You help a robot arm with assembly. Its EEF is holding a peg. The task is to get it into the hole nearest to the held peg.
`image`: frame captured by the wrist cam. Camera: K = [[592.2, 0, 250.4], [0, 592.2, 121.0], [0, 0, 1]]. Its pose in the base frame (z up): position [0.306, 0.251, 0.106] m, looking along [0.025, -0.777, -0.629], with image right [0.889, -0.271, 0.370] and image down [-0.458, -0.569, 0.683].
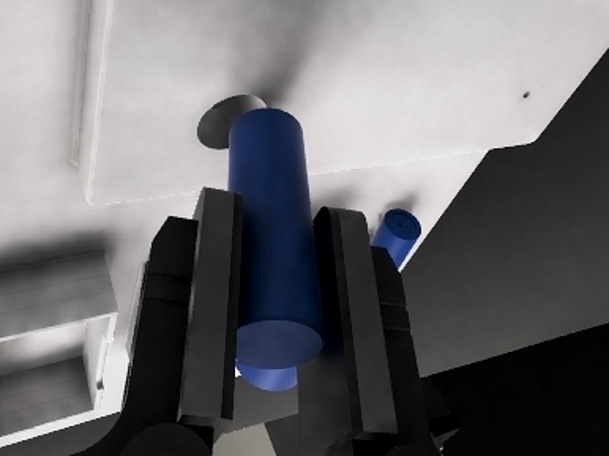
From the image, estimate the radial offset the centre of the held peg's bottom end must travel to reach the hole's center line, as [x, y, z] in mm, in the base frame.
[-5.3, -1.0, 0.0]
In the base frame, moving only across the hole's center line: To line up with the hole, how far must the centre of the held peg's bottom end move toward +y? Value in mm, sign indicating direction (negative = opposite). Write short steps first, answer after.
Move to the right ≈ -5.3 mm, along [1.00, 0.02, 0.00]
Move further from the camera ≈ 0.9 mm, along [0.02, -1.00, 0.00]
y: -5.3 × 0.02 + 0.9 × -1.0 = -1.0 mm
=> -1.0
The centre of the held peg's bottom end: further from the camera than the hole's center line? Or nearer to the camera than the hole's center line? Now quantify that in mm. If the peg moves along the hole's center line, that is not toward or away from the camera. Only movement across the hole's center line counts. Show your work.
Leading end at (266, 134), hole at (232, 123)
Gap along the axis ≈ 8.0 mm
Pushed straight in, it lands at (252, 110)
Its miss has a component of 2.4 px nearer to the camera
Scale that way ≈ 2.82 px/mm
Offset = 2.4 / 2.82 = 0.9 mm
=> 0.9 mm nearer
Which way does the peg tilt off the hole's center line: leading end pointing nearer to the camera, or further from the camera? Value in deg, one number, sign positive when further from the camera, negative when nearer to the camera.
14
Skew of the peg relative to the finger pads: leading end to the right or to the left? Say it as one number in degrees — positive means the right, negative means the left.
1
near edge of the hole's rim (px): (220, 101)
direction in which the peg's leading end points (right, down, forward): [0.00, -0.65, 0.76]
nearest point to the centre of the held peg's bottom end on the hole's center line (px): (245, 148)
